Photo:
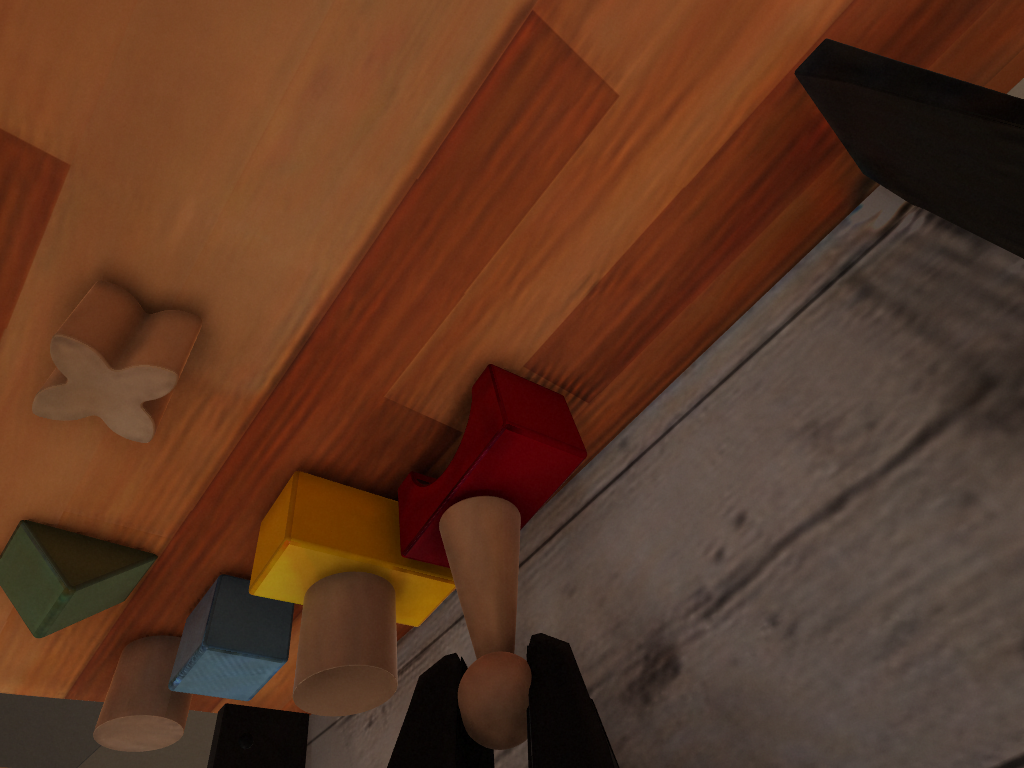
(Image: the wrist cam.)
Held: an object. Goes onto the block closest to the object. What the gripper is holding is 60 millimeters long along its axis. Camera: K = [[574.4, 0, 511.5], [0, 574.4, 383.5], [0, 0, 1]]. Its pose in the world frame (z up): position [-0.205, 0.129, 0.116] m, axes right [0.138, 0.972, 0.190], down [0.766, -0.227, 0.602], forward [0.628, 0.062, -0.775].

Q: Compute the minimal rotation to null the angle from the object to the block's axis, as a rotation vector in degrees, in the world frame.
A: [-3, -1, 0]
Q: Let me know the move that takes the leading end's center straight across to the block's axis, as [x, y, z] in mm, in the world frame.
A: [-1.4, 4.1, 0.0]
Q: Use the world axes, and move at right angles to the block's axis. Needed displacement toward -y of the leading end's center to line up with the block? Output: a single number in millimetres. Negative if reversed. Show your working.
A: Move to the right ≈ 4.1 mm, along [0.04, 1.00, 0.00]
Move further from the camera ≈ -1.6 mm, along [1.00, -0.04, 0.00]
y: 4.1 × 1.0 + -1.6 × -0.04 = 4.2 mm
Final answer: -4.2
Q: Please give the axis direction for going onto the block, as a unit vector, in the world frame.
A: [0.00, 0.00, -1.00]
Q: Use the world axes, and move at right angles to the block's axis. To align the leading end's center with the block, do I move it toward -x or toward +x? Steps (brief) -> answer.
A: Move to the right ≈ 4.1 mm, along [0.04, 1.00, 0.00]
Move further from the camera ≈ -1.6 mm, along [1.00, -0.04, 0.00]
x: 4.1 × 0.04 + -1.6 × 1.0 = -1.4 mm
Final answer: -x
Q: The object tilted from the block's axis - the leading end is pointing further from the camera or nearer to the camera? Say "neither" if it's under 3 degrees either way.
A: neither
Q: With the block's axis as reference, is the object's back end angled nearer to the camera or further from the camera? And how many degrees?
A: further, 1 degree
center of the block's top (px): (491, 509)
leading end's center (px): (480, 521)
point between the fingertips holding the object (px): (509, 675)
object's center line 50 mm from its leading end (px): (500, 697)
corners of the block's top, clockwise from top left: (505, 424), (590, 457), (480, 577), (399, 558)
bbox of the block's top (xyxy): [399, 424, 590, 577]
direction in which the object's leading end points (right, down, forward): [-0.14, -0.63, 0.76]
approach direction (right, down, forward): [-0.19, -0.60, 0.78]
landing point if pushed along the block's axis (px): (479, 515)
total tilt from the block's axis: 4 degrees
